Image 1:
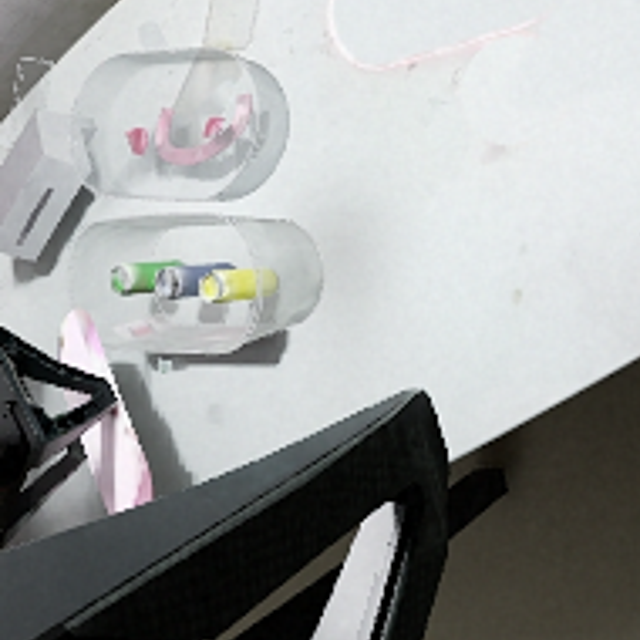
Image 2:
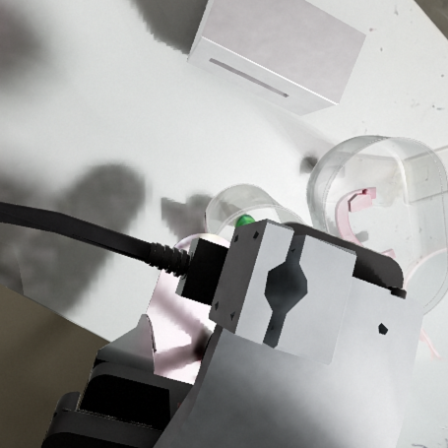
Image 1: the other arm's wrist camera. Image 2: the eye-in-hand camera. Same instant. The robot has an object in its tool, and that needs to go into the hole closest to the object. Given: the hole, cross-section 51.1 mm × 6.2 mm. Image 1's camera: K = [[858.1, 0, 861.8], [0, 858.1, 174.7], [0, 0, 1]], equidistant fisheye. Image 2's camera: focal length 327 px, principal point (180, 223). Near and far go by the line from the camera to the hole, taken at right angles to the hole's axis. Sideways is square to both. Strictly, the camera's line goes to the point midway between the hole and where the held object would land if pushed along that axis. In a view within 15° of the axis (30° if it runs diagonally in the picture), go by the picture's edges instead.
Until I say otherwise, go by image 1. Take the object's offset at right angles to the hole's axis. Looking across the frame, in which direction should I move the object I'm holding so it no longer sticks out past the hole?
To the left.
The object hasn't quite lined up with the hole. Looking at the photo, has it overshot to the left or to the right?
It has overshot to the right.
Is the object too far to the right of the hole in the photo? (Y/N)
Y
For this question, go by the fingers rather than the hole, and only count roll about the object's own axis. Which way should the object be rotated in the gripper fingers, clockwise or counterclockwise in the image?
Counterclockwise
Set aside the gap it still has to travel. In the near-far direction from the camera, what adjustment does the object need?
Move it farther from the camera.
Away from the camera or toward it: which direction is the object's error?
Toward the camera.
